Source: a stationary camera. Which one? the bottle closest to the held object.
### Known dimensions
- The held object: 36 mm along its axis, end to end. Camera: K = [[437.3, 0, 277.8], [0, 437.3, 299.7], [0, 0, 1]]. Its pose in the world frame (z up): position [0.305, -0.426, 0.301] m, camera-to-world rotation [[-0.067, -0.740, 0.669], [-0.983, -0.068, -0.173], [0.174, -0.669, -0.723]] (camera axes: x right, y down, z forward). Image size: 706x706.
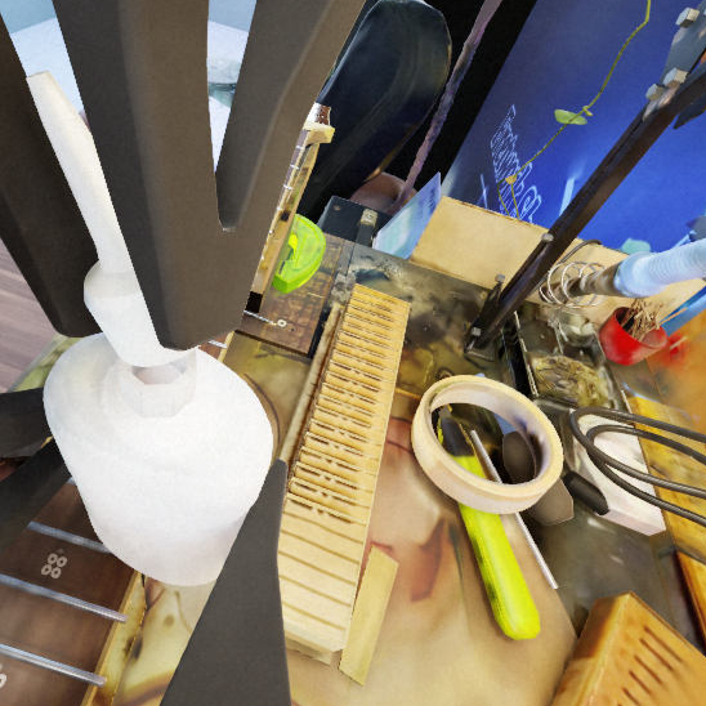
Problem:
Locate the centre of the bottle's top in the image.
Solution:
(158, 360)
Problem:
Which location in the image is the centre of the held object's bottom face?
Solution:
(168, 325)
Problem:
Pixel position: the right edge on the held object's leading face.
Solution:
(220, 308)
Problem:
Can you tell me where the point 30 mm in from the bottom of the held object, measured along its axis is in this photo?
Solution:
(64, 126)
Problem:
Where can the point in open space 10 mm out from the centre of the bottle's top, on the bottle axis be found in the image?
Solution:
(156, 319)
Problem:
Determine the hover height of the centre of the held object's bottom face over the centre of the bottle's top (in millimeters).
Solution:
6.0 mm
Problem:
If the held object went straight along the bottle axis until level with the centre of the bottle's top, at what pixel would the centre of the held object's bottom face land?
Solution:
(168, 348)
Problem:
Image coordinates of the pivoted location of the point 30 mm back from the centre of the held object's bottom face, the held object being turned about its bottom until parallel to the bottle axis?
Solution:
(165, 140)
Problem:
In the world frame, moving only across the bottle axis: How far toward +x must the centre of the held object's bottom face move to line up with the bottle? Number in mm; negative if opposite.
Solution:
-2.2
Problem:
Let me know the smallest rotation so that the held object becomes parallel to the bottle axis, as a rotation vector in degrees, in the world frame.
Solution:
[22, -10, 0]
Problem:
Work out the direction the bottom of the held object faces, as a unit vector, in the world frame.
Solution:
[-0.17, -0.38, -0.91]
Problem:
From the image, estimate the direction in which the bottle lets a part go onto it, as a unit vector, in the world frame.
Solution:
[0.00, 0.00, -1.00]
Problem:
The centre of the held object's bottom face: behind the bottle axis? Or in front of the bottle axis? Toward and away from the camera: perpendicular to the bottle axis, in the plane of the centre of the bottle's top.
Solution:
Behind
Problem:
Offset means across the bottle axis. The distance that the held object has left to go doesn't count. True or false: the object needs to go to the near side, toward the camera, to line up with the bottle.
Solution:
True
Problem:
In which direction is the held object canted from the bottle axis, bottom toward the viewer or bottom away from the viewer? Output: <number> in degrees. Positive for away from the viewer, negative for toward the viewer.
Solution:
-13
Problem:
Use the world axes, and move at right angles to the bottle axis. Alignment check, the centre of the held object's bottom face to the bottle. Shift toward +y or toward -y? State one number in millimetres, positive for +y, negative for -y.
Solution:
+1.3
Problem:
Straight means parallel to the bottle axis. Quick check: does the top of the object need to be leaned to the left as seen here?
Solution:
No.
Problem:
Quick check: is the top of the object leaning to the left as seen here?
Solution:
Yes.
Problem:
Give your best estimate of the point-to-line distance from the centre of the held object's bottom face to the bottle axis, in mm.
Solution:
2.6 mm
